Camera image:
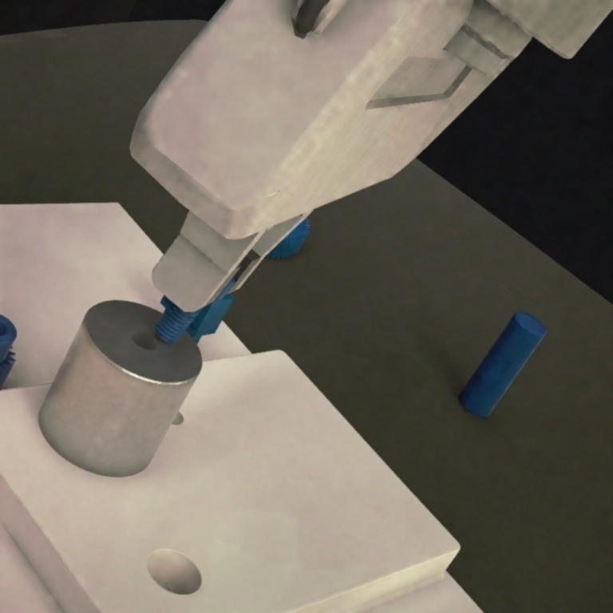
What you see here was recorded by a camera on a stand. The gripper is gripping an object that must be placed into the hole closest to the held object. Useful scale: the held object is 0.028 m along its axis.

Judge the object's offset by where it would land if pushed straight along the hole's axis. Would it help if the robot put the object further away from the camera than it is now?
No

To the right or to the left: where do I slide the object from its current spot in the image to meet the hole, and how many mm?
To the left, 5 mm

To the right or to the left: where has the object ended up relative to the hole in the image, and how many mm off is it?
To the right, 5 mm

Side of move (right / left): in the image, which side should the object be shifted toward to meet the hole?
Left

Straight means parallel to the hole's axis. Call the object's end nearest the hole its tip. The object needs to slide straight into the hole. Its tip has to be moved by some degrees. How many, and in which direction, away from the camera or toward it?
8 degrees, away from the camera.

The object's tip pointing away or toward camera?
toward

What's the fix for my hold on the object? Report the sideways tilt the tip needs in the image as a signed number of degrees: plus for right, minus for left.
10°
